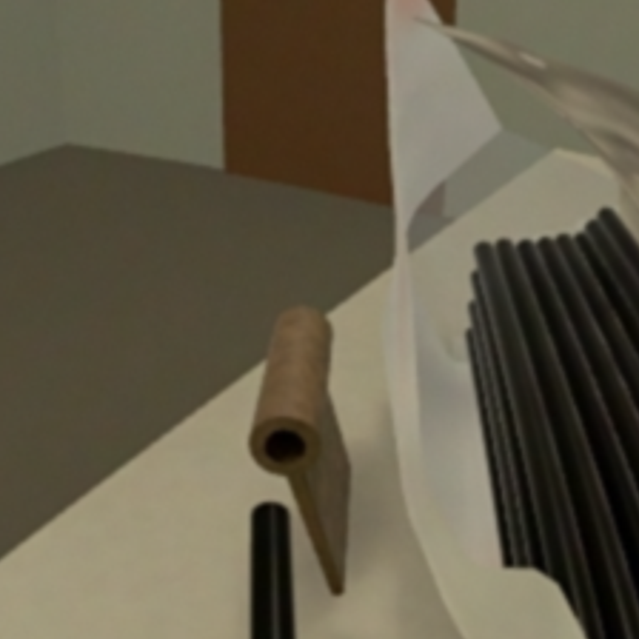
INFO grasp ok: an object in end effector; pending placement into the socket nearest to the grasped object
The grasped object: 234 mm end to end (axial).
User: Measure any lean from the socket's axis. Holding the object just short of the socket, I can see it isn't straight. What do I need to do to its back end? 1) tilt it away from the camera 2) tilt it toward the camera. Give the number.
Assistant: 2
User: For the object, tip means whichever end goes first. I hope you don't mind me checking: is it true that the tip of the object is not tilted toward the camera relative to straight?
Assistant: No
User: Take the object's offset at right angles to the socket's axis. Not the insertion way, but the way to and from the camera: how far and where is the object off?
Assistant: 1.7 mm too far from the camera
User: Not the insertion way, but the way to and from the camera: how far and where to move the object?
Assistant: 1.7 mm closer to the camera
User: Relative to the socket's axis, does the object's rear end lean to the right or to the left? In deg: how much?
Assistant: right, 8°
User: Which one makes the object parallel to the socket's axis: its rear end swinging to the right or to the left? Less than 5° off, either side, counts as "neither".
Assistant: left
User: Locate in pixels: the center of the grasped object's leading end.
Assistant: (270, 515)
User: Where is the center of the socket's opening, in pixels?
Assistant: (284, 447)
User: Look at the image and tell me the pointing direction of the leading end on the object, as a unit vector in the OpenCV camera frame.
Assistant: [-0.03, -0.61, 0.79]
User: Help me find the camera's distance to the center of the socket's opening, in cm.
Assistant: 20.4 cm
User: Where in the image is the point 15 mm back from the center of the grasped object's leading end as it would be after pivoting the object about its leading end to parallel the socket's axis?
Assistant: (262, 562)
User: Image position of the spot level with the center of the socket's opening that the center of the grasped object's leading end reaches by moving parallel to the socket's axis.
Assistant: (281, 452)
